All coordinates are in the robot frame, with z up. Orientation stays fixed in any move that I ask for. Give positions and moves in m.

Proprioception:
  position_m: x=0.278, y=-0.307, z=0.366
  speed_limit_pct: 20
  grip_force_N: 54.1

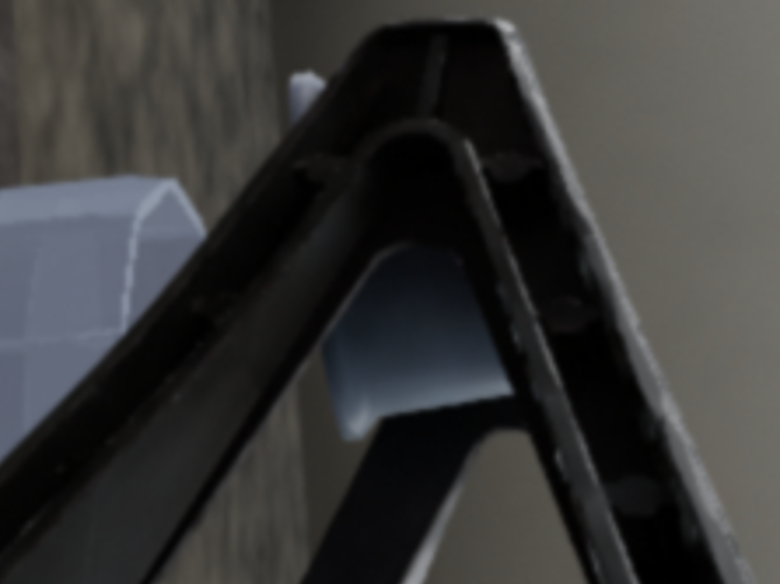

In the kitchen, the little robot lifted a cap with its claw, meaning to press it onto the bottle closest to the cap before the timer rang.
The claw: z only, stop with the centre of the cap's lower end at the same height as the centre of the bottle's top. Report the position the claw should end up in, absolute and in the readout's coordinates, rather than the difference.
x=0.278, y=-0.307, z=0.354
